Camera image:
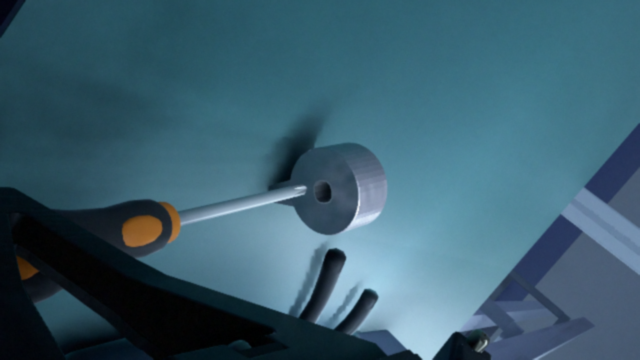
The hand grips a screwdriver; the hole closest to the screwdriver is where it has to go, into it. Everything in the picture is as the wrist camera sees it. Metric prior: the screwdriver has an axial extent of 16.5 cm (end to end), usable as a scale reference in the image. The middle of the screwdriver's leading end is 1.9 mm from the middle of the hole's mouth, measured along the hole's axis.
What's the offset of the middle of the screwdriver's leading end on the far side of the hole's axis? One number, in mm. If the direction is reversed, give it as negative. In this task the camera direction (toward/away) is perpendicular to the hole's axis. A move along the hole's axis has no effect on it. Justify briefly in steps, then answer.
Leading end at (305, 188), hole at (322, 191)
Gap along the axis ≈ 1.9 mm
Pushed straight in, it lands at (308, 187)
Its miss has a component of 12.9 px away from the camera
Scale that way ≈ 2.03 px/mm
Offset = 12.9 / 2.03 = 6.4 mm
Answer: +6.4

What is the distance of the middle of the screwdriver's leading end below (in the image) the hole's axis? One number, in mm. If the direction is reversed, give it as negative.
-2.8

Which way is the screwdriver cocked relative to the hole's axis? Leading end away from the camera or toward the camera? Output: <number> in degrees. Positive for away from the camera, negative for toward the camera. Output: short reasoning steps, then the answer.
Leading end at (305, 188)
50 mm back along its center line: (228, 206)
If it were straight, that would be at (205, 212)
The difference has a component of 20.7 px toward the camera
At about 2.11 px/mm, that's 20.7 / 2.11 = 9.8 mm
Its back end leans asin(9.8 / 50) = 11° that way, so its leading end points away from the camera
Answer: +11

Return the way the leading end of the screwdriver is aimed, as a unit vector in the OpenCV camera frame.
[0.47, -0.10, 0.88]

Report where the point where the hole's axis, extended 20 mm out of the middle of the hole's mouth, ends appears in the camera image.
(287, 201)
